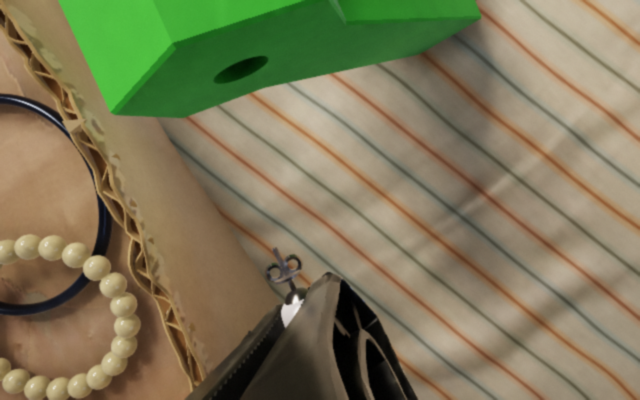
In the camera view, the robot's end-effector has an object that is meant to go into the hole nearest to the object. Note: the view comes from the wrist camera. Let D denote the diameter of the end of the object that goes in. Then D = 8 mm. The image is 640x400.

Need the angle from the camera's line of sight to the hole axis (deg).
75

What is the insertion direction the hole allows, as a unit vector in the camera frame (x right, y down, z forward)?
[-0.40, -0.91, -0.06]

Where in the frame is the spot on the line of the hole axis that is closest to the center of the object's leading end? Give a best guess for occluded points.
[313, 232]

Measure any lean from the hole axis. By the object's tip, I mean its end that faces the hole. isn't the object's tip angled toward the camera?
yes

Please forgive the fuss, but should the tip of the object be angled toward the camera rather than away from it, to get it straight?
No

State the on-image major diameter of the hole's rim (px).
59

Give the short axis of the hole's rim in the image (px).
16

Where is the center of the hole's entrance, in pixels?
[241, 70]

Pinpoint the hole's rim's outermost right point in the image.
[268, 58]

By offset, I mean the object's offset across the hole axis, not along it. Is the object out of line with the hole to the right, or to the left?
left

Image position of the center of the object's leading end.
[273, 247]

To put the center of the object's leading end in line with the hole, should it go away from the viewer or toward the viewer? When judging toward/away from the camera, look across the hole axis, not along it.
toward
